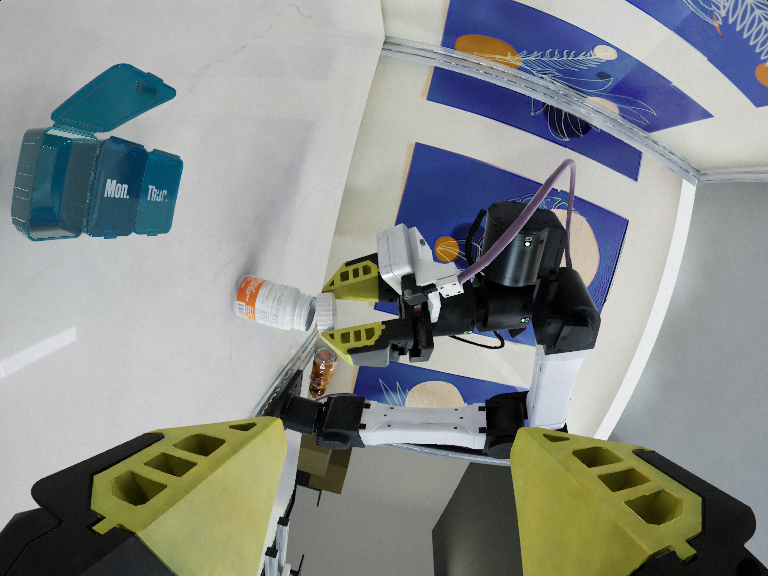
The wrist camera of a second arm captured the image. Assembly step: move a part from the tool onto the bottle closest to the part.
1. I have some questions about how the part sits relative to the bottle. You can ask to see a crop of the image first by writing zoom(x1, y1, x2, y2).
zoom(280, 270, 380, 370)
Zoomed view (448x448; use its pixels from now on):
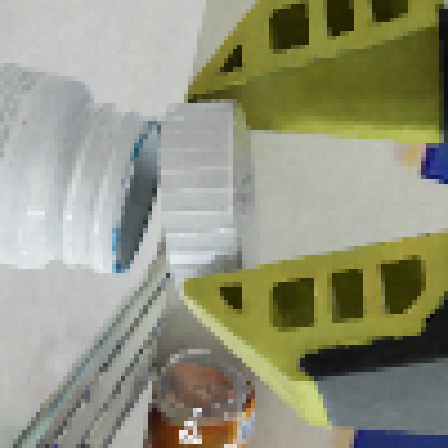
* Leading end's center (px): (177, 200)
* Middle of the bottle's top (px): (141, 197)
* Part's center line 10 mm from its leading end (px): (222, 197)
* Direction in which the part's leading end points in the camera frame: [-1.00, 0.07, -0.03]
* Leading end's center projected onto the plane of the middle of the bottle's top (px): (141, 191)
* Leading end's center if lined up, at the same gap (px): (176, 206)

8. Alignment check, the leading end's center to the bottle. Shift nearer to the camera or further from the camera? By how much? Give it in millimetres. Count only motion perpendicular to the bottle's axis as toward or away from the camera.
Unclear from this view: probably between 14.0 mm nearer and 7.0 mm further. I'd look again from closer, or from another side.

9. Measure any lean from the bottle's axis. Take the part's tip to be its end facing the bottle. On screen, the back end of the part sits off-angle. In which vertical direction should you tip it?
Down

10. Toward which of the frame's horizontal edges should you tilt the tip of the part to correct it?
Toward the top edge
